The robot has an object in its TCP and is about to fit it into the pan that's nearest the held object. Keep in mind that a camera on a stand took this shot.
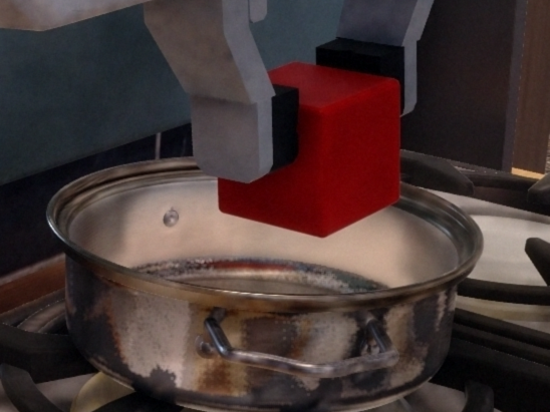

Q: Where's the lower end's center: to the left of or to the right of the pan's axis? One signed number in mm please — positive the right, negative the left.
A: 9.9
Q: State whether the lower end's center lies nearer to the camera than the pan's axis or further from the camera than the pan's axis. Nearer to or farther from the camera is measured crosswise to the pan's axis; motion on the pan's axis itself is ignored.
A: Nearer
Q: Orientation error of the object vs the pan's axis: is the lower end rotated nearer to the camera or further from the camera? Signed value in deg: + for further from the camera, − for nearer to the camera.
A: 2
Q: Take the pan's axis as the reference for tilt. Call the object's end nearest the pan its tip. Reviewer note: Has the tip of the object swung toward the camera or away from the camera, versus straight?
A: The tip has swung 2° away from the camera.
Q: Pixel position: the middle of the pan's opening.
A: (264, 218)
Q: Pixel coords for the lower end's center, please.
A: (309, 208)
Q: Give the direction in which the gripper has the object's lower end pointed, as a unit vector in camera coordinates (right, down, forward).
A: [0.04, 0.95, 0.31]
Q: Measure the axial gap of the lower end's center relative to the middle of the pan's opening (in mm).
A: 4.7
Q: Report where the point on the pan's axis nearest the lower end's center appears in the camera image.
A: (265, 198)
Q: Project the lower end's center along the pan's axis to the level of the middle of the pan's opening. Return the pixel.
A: (307, 228)
